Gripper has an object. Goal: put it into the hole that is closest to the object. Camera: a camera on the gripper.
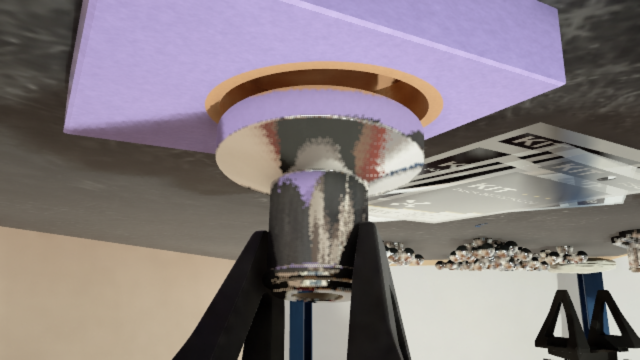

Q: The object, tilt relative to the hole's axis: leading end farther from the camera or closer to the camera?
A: Farther
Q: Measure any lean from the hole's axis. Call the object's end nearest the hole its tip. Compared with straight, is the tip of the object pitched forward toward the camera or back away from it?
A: The tip is pitched back away from the camera.
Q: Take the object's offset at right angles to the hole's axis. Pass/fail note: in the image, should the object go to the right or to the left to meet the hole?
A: To the right
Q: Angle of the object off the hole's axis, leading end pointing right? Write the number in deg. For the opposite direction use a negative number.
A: 1
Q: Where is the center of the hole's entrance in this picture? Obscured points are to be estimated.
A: (323,113)
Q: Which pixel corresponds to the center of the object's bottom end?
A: (320,140)
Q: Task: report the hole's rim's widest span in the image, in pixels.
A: 209
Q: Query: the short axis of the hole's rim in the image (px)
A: 75
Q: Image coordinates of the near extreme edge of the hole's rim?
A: (324,68)
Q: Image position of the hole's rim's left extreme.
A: (221,114)
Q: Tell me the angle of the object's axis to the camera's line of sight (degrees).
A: 63
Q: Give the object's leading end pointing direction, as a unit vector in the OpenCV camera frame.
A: [0.02, -0.93, 0.38]
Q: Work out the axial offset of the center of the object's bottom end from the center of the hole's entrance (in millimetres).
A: 7
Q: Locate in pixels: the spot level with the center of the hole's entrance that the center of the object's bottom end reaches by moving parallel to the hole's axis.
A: (320,115)
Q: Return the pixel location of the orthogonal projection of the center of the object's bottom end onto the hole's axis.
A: (323,139)
